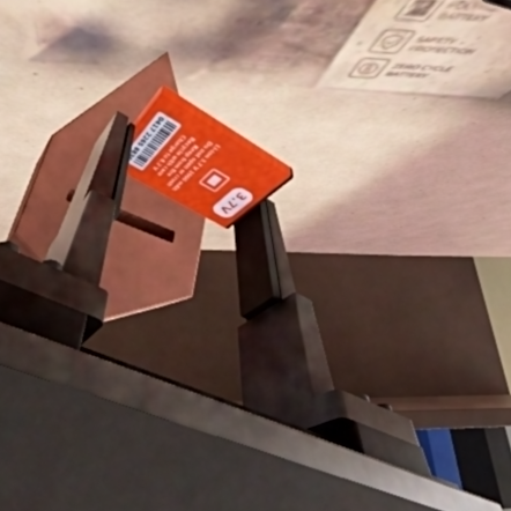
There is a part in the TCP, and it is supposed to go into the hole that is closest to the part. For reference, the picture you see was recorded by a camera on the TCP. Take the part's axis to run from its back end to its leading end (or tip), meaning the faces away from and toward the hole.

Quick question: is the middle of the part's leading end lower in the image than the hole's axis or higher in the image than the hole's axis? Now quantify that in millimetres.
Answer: 4.9 mm lower

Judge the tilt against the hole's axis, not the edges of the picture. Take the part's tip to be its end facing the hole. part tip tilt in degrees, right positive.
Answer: -7

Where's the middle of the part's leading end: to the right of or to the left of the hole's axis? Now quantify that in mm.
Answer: 1.2 mm right

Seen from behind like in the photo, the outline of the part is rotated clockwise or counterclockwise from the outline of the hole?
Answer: clockwise

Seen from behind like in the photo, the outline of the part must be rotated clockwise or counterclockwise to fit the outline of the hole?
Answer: counterclockwise

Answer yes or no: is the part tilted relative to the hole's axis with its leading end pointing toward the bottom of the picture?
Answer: Yes

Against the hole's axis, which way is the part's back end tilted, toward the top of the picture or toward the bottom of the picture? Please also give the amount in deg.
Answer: 15 degrees up
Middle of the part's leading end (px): (171,194)
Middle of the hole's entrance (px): (123,216)
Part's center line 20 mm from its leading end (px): (204,160)
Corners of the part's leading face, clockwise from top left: (109,154), (227,220), (227,230), (106,164)
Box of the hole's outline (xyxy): [65, 187, 175, 243]
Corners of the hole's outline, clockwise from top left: (69,187), (175,231), (173,243), (65,200)
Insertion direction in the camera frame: [-0.44, 0.31, 0.84]
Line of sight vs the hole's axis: 29 degrees
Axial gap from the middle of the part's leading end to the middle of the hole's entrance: 42.0 mm
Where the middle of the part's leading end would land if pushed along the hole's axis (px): (125,227)
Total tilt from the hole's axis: 16 degrees
